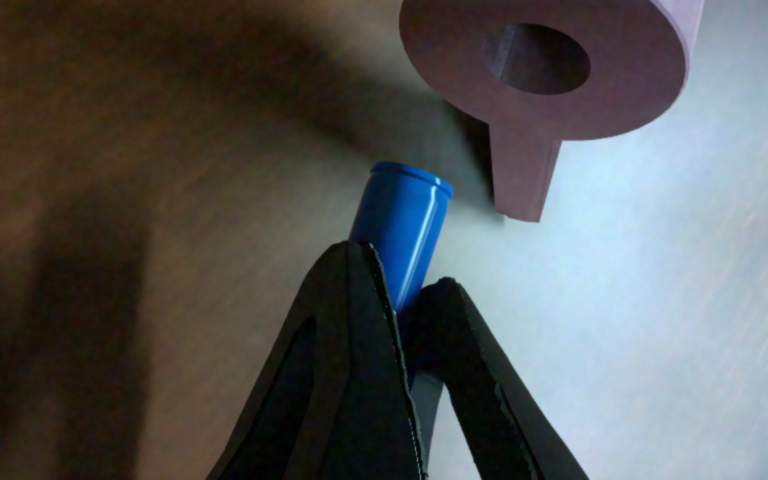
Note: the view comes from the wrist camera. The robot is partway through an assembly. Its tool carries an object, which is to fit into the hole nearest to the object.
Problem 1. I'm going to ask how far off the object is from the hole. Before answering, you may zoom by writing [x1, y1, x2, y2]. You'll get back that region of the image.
[230, 0, 630, 400]
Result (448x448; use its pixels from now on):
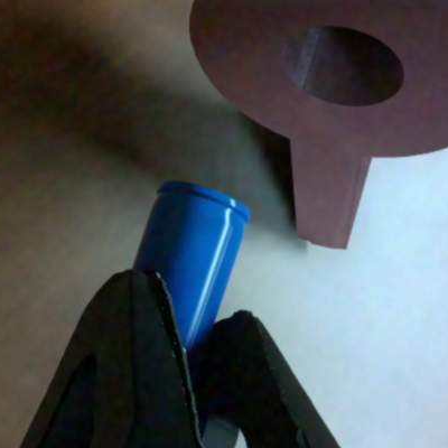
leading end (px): [204, 200]
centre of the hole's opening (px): [341, 68]
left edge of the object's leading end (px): [158, 186]
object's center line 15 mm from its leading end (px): [175, 290]
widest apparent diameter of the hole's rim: 124 px
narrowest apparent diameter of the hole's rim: 77 px
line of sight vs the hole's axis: 53.4°
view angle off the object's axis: 74.9°
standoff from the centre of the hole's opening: 27.8 mm
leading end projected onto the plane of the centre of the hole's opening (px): [254, 59]
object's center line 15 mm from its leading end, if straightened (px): [174, 285]
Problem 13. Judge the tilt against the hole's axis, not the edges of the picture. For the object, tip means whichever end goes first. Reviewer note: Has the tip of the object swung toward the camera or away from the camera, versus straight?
The tip has swung 10.3° toward the camera.
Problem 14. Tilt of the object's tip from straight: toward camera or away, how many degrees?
Toward, 10.3°
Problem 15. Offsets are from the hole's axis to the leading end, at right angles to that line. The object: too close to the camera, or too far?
Too far
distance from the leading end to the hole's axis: 14.8 mm
